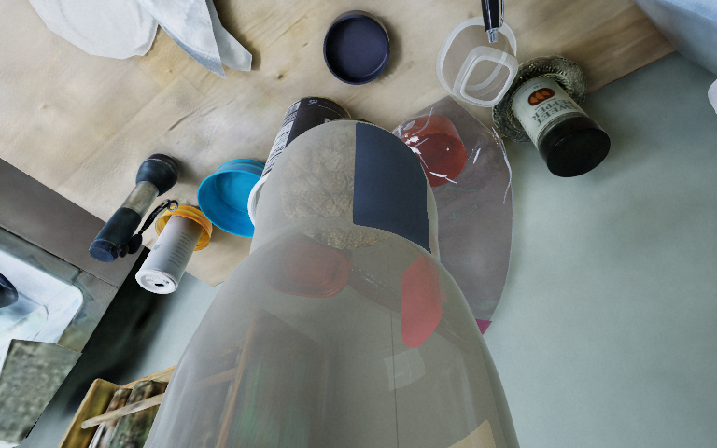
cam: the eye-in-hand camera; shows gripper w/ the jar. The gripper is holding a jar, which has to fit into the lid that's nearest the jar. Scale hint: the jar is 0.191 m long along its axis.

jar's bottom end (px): (350, 163)
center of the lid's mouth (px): (356, 52)
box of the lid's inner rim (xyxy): [325, 17, 387, 82]
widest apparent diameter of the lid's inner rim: 65 px
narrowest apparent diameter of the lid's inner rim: 62 px
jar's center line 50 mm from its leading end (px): (347, 207)
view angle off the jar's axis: 25°
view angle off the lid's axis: 19°
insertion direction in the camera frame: [0.02, -0.70, 0.72]
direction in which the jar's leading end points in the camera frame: [0.00, -0.57, 0.82]

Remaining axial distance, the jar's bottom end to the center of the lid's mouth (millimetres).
Can't tell exactly at this size: roughly 164 to 203 mm. A closer look would help.
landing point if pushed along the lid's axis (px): (356, 57)

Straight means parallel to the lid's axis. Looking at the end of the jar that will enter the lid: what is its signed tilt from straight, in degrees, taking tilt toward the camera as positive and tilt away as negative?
-9°

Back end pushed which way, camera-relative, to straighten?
Away from the camera.

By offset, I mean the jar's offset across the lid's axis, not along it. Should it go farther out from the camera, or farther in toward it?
Farther in toward the camera, 4.8 mm.

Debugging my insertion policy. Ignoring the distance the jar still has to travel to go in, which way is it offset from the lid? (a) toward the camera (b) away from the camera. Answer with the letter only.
b
